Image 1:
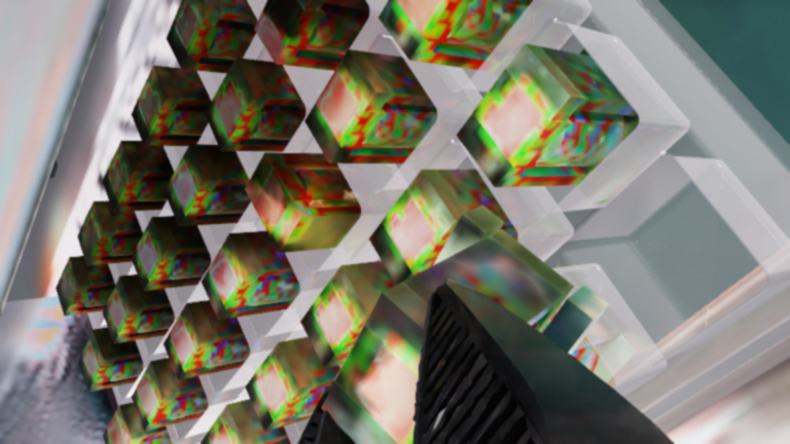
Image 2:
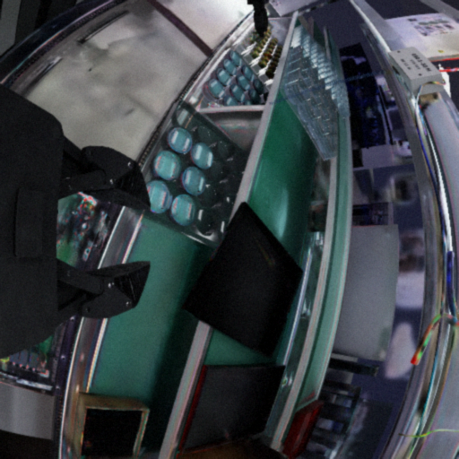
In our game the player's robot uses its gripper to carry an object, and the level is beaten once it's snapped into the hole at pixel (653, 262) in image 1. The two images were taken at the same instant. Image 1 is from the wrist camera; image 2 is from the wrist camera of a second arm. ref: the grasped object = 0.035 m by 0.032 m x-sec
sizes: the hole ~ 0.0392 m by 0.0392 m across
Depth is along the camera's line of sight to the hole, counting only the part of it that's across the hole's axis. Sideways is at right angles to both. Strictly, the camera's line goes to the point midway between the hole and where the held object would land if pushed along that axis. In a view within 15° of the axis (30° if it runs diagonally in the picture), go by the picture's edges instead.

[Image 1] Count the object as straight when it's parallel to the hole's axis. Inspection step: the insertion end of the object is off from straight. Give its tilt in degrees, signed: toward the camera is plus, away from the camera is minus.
-6.8°

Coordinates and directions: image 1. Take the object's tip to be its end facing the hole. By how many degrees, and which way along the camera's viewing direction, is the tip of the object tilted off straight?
6.8° away from the camera

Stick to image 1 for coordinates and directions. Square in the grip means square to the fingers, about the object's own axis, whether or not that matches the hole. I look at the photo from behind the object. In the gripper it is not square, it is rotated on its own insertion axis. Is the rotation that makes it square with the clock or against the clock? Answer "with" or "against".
with

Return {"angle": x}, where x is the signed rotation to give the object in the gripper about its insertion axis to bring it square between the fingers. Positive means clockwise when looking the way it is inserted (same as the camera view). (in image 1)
{"angle": 14.5}

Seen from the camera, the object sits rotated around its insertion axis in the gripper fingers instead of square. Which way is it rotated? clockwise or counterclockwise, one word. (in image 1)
counterclockwise

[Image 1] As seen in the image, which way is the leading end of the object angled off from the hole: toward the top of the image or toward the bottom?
top

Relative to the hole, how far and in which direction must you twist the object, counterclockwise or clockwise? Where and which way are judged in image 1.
Twist it 12.2° clockwise.

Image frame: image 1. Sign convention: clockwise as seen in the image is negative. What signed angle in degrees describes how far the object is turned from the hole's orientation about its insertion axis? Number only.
12.2

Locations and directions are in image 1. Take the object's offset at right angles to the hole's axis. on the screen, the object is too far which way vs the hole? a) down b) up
a

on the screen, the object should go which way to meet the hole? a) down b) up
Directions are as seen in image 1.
b

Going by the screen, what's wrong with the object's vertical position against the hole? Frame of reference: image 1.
It's low

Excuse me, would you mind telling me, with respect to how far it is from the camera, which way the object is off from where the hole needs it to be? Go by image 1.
Too far from the camera

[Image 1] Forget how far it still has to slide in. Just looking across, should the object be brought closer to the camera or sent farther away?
closer

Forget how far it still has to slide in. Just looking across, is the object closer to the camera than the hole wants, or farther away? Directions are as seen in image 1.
farther away
